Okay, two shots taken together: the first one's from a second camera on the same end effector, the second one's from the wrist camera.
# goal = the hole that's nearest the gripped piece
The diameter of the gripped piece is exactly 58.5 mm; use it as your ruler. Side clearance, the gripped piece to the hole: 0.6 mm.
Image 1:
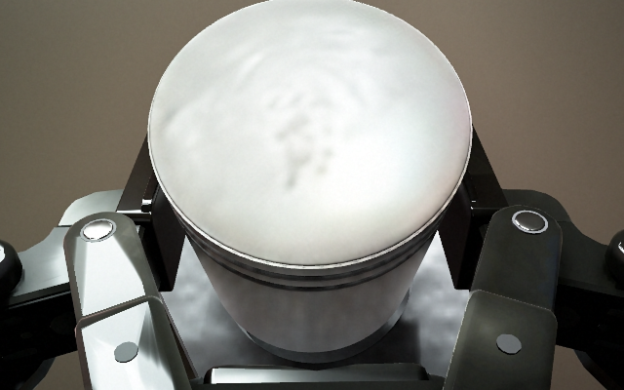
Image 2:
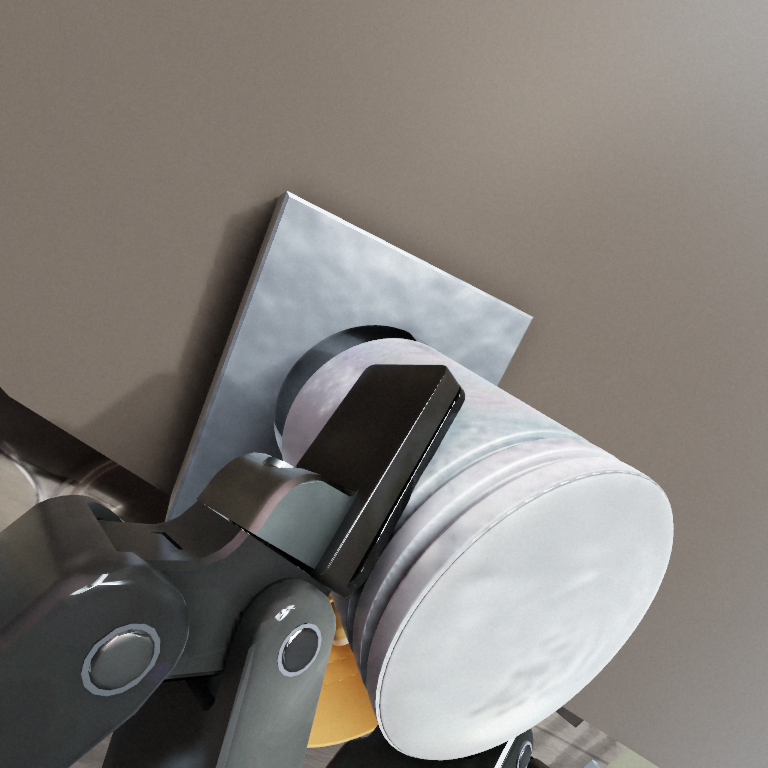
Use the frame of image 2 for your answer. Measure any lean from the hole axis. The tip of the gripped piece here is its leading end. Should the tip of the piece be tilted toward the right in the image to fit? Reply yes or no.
yes

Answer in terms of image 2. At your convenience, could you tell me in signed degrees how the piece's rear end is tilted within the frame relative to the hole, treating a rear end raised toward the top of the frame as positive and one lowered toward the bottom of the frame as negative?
-2°

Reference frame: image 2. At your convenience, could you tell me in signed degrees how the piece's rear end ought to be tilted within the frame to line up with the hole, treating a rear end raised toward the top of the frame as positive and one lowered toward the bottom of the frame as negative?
+2°

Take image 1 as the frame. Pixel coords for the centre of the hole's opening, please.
x=315, y=262

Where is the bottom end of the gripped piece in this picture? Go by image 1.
x=311, y=248

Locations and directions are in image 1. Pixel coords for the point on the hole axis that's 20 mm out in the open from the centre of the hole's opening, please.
x=310, y=241

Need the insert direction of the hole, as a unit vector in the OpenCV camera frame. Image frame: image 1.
[0.08, 0.39, 0.92]

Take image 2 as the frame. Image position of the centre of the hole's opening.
x=368, y=415

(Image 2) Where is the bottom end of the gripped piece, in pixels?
x=381, y=433

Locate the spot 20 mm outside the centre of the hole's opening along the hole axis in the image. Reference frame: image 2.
x=388, y=444

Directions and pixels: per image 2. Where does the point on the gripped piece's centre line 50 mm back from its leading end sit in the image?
x=480, y=551

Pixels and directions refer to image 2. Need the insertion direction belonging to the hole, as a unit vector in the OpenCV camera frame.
[-0.31, -0.35, 0.89]

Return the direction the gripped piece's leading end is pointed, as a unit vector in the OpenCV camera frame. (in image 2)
[-0.40, -0.37, 0.84]

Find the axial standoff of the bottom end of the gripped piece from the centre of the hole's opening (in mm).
13 mm

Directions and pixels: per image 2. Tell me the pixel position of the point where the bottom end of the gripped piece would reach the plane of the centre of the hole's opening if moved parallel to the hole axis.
x=368, y=414

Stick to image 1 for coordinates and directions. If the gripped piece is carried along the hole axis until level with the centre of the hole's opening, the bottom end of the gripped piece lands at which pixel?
x=315, y=262
